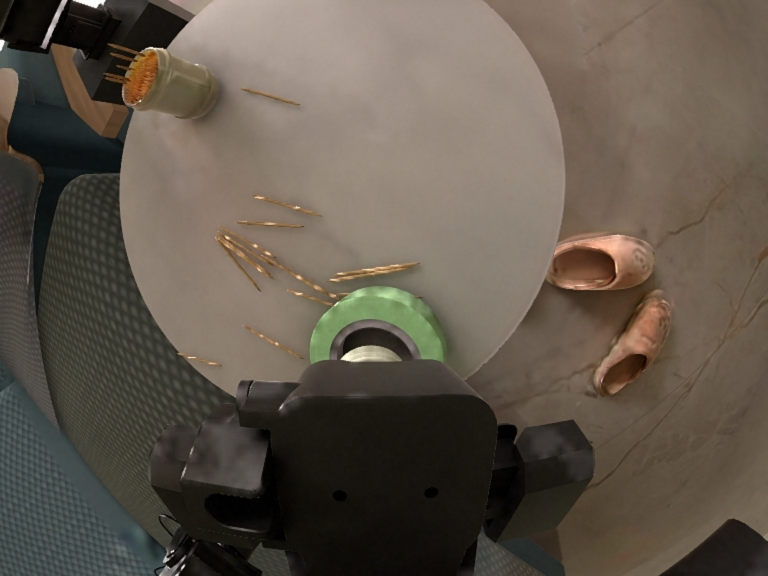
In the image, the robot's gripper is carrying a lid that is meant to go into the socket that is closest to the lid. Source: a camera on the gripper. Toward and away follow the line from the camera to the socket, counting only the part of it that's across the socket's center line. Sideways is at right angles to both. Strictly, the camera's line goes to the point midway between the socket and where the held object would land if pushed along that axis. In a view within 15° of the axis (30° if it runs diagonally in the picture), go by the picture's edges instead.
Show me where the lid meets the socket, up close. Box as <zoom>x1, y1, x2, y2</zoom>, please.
<zoom>300, 270, 450, 420</zoom>
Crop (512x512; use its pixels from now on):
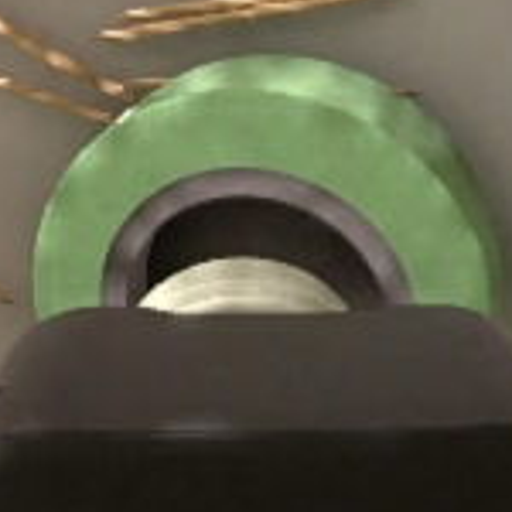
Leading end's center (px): (241, 370)
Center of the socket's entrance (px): (254, 321)
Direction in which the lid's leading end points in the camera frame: [-0.06, -0.25, 0.97]
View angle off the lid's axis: 30°
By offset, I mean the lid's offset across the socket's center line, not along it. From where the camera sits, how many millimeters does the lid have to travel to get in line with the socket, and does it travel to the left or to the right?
2.2 mm, to the left
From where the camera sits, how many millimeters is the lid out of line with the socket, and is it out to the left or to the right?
2.2 mm, to the right
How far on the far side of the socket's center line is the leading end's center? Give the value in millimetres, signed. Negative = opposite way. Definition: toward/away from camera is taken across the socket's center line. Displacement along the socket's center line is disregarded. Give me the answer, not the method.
+4.8
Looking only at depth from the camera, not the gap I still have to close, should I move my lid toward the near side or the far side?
Toward the near side.
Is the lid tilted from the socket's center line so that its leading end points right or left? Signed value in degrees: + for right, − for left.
-14
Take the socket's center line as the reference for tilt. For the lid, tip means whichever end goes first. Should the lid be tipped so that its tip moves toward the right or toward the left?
Its tip should move toward the right.
